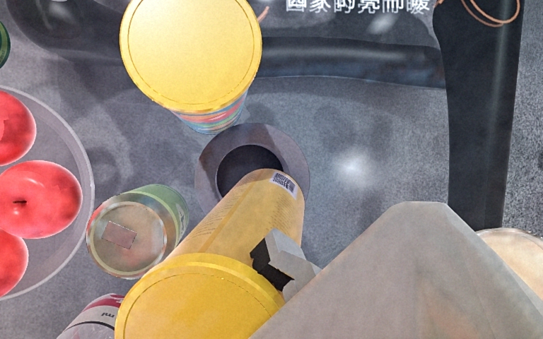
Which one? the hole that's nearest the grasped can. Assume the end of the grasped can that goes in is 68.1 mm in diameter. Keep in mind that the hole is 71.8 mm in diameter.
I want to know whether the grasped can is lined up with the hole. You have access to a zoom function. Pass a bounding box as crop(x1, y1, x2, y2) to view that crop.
crop(190, 29, 500, 339)
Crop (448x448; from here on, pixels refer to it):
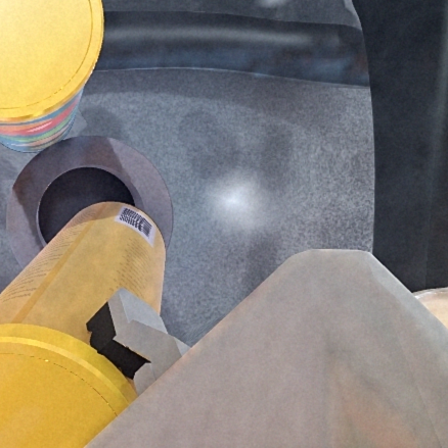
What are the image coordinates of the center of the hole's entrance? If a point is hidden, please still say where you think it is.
x=91, y=219
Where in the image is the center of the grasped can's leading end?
x=112, y=252
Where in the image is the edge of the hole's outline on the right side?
x=145, y=218
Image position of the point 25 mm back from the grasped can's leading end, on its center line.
x=107, y=264
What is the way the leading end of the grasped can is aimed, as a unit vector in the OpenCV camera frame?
[0.12, -0.19, 0.98]
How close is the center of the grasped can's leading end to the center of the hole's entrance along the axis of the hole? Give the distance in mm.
Hard to tell from nearly end-on: probably 0 to 21 mm. A side view would settle it.
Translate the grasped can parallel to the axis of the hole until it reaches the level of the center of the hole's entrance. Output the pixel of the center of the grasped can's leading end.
x=110, y=250
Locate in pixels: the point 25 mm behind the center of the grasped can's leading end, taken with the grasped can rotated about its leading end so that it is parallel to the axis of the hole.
x=117, y=258
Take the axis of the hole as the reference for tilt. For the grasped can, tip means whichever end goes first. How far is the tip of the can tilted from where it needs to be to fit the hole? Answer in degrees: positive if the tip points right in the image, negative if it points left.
+14°
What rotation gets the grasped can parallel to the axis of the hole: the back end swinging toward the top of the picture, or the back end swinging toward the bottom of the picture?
Up
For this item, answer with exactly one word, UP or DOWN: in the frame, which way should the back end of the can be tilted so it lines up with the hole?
UP
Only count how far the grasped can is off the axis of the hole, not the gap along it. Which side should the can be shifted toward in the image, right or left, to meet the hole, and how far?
Left, 12 mm
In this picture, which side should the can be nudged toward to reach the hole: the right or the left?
It should be nudged toward the left.
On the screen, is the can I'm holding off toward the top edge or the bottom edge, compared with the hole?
bottom
